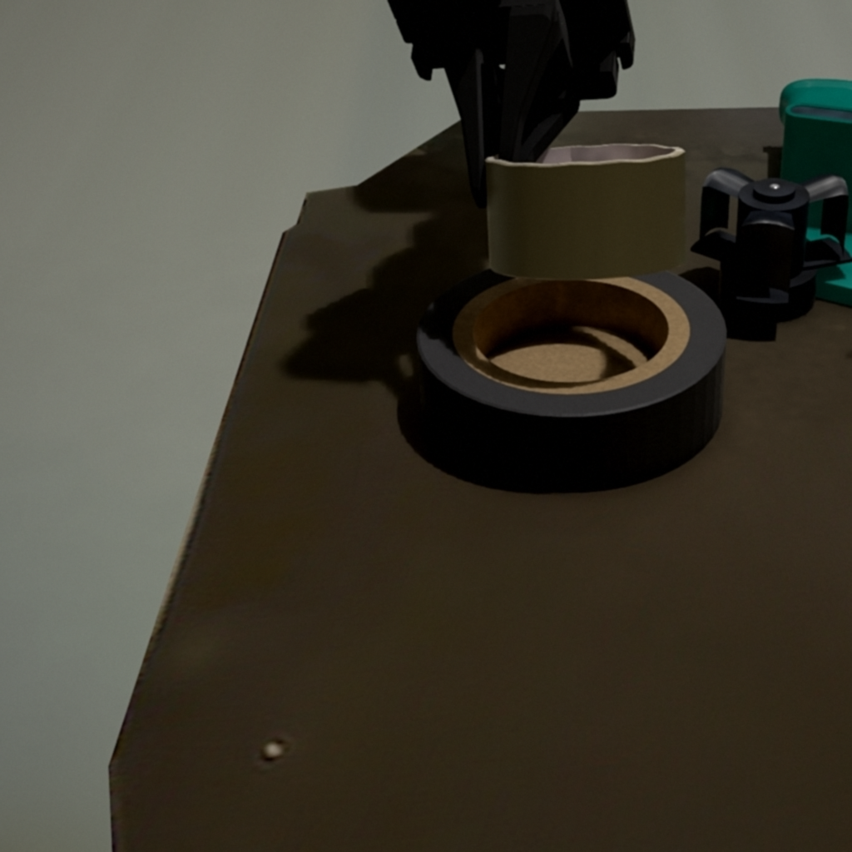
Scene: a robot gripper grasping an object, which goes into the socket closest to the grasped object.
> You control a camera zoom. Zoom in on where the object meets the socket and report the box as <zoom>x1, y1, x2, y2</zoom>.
<zoom>390, 30, 810, 450</zoom>
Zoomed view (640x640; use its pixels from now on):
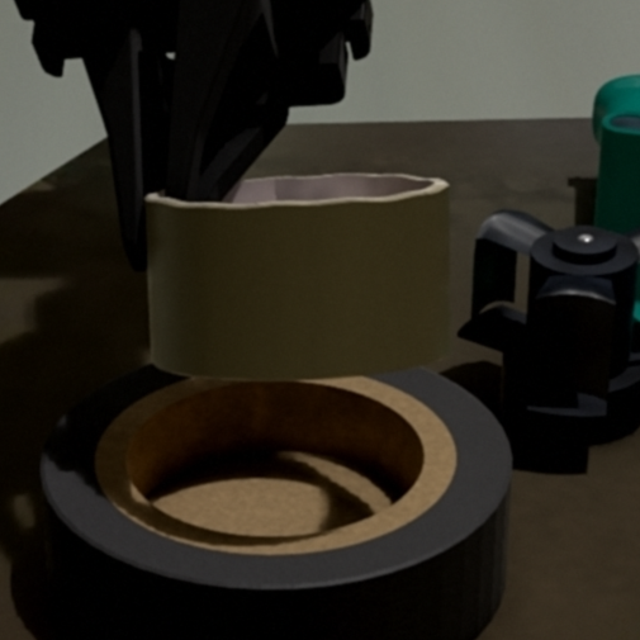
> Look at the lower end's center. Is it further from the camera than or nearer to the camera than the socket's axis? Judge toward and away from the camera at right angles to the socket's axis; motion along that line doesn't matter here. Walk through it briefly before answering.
Lower end at (300,356), socket at (274,454)
Gap along the axis ≈ 38.1 mm
Pushed straight in, it lands at (300,470)
Its miss has a component of 16.2 px nearer to the camera
Scale that way ≈ 1.78 px/mm
Offset = 16.2 / 1.78 = 9.1 mm
Final answer: Nearer
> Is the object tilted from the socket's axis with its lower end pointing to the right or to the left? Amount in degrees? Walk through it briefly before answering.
Lower end at (300,356)
30 mm back along its center line: (297,250)
If it were straight, that would be at (299,260)
The difference has a component of 2.2 px to the left
At about 3.61 px/mm, that's 2.2 / 3.61 = 0.6 mm
Its back end leans asin(0.6 / 30) = 1° that way, so its lower end points to the right
Final answer: Right, 1°
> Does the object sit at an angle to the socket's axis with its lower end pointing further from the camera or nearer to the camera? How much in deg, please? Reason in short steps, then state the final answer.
If it were straight, the object would be seen about 61° from end-on
It's seen about 81° from end-on
Its back end leans 81 - 61 = 20° further from the camera, so its lower end points nearer to the camera
Final answer: Nearer, 20°
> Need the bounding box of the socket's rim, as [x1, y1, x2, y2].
[125, 381, 423, 535]
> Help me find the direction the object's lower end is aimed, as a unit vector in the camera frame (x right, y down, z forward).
[0.05, 0.97, 0.25]
